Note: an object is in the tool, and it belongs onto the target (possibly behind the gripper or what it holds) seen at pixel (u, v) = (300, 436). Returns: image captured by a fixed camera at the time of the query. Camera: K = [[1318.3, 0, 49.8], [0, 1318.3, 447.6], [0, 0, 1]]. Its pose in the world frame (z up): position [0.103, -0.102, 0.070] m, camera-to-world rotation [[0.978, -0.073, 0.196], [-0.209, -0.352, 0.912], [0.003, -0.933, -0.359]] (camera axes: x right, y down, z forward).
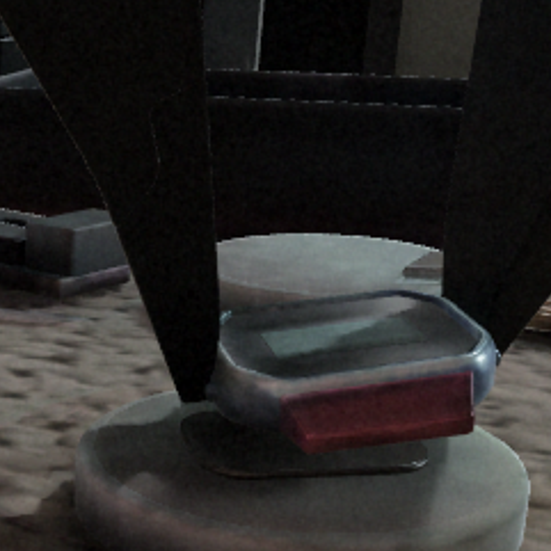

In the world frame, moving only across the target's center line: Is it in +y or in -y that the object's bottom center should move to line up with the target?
-y

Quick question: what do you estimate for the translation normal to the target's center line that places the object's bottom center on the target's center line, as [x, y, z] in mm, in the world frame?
[-6.7, -3.9, 0.0]

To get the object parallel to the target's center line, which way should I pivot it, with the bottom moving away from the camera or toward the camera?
Toward

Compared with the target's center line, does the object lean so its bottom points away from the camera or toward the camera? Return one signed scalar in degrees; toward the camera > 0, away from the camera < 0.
-5.7

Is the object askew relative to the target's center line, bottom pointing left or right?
Right

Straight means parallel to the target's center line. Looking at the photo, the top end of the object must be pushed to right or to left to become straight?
right

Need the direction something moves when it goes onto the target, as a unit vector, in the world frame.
[0.00, 0.00, -1.00]

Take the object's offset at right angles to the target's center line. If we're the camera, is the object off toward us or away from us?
away from us

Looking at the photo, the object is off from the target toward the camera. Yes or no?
No

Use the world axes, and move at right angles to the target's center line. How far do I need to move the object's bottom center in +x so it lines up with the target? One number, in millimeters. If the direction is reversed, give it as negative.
-6.7

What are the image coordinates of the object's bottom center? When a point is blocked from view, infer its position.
[340, 384]

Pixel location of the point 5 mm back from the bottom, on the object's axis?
[341, 348]

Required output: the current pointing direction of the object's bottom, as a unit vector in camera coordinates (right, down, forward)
[0.08, 0.90, 0.43]

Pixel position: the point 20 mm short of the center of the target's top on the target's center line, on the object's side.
[312, 283]

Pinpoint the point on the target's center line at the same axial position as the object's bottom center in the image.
[303, 397]

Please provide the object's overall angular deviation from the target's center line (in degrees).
6.9
